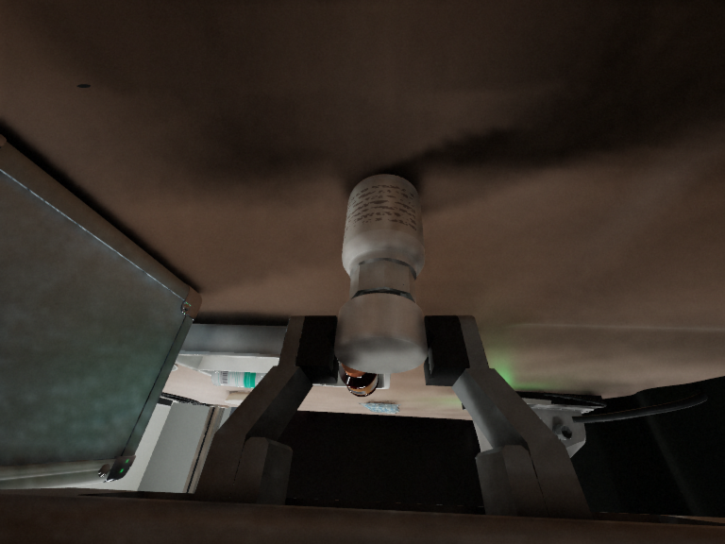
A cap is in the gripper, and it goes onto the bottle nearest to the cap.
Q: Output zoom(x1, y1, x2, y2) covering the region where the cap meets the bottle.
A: zoom(290, 250, 440, 400)
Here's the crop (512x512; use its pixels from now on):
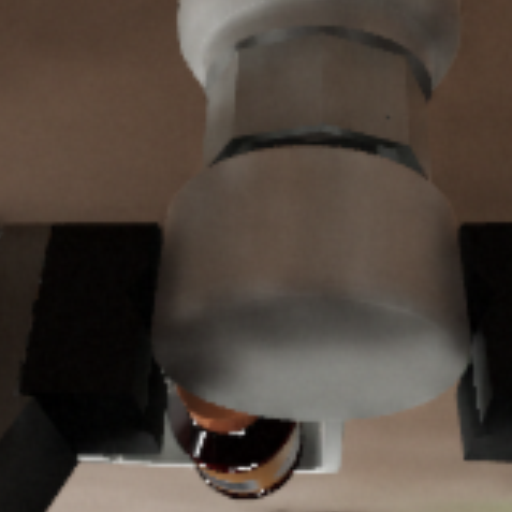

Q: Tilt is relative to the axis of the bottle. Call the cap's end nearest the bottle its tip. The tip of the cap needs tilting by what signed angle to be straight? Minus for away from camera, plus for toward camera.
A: +9°

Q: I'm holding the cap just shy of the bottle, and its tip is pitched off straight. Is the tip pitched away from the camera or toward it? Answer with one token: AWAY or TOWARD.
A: AWAY

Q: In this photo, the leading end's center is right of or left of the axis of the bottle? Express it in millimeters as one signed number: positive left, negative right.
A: +0.5
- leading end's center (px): (309, 231)
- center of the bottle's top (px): (315, 180)
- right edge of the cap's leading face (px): (455, 234)
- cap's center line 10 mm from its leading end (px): (308, 321)
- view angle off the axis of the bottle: 64°
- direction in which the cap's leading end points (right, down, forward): [0.05, -0.74, 0.67]
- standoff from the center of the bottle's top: 5.6 mm
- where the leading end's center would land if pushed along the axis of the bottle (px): (310, 181)
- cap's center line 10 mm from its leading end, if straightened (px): (307, 327)
